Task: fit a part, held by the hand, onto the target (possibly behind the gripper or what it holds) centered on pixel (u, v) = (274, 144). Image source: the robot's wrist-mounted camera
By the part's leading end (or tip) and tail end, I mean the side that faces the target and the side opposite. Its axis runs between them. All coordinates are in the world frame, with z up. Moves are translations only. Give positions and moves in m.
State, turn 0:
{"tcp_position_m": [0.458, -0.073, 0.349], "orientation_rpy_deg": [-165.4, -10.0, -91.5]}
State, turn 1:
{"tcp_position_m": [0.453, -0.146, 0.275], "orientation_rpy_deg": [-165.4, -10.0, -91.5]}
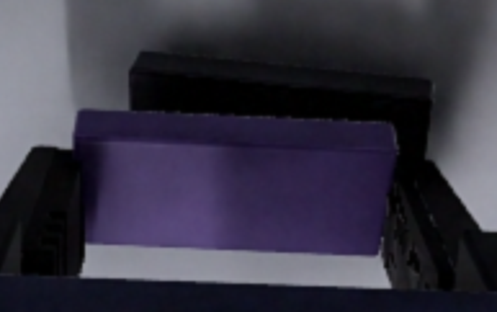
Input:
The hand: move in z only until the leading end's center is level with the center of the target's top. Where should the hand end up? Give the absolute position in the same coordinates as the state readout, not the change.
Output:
[0.453, -0.146, 0.268]
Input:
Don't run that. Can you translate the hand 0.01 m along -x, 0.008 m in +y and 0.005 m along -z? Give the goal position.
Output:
[0.443, -0.138, 0.270]
